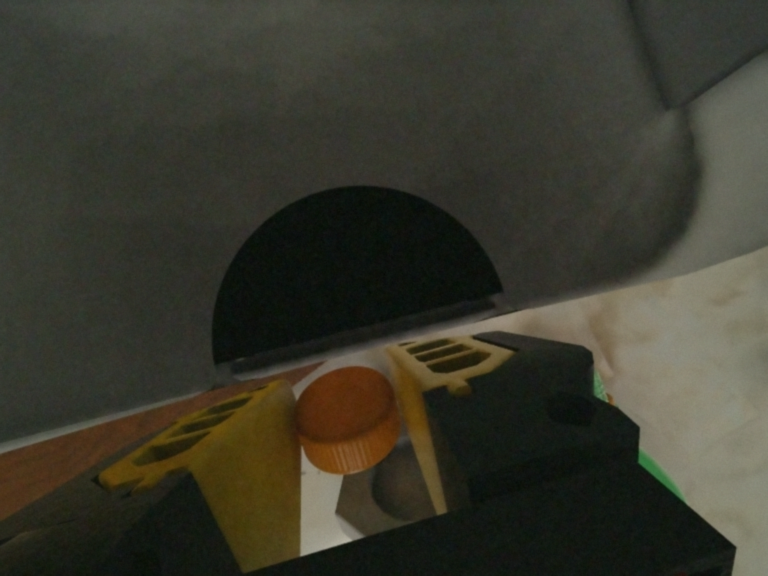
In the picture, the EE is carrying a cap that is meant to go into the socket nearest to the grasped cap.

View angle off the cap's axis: 44°
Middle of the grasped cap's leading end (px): [352, 429]

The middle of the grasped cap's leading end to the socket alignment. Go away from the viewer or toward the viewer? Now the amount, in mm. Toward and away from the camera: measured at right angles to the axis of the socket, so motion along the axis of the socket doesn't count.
Away, 1.1 mm

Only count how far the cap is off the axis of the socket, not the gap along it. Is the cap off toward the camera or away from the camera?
toward the camera
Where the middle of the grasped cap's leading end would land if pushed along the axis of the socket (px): [371, 490]
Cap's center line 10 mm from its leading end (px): [344, 405]

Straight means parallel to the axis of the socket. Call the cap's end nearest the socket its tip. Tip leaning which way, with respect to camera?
Toward the camera.

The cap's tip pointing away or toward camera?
toward
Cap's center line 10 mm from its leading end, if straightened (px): [345, 406]
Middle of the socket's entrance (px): [411, 473]
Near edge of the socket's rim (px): [425, 519]
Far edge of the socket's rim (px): [399, 437]
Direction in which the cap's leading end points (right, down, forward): [0.18, 0.87, 0.46]
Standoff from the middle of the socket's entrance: 33.4 mm
